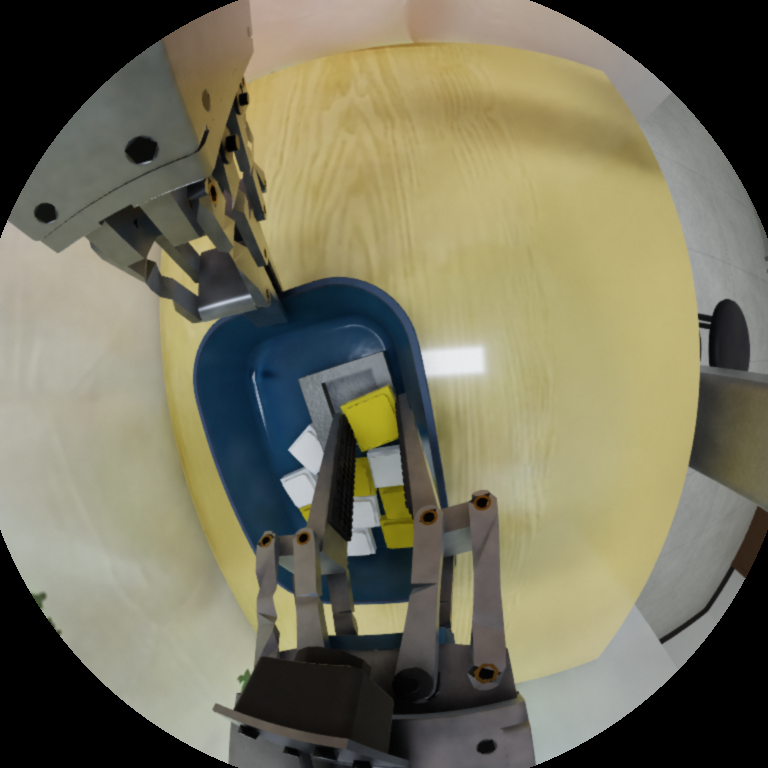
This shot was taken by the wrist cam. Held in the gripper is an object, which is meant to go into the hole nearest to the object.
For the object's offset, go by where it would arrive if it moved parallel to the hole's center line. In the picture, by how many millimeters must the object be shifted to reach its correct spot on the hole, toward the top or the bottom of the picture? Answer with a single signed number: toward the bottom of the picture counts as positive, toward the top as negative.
-7 mm

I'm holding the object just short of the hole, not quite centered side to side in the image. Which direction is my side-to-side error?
Rightward.

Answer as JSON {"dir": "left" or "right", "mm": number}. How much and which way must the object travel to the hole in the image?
{"dir": "left", "mm": 17}

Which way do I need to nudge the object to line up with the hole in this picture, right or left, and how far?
Left, 17 mm

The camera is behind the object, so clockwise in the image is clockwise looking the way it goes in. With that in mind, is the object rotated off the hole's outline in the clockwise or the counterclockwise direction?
It's rotated off in the counterclockwise direction.

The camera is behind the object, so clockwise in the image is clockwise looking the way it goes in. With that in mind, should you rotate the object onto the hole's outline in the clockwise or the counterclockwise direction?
Rotate it in the clockwise direction.

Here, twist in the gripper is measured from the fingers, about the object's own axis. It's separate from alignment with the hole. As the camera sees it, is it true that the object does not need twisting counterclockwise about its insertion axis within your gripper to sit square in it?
Yes
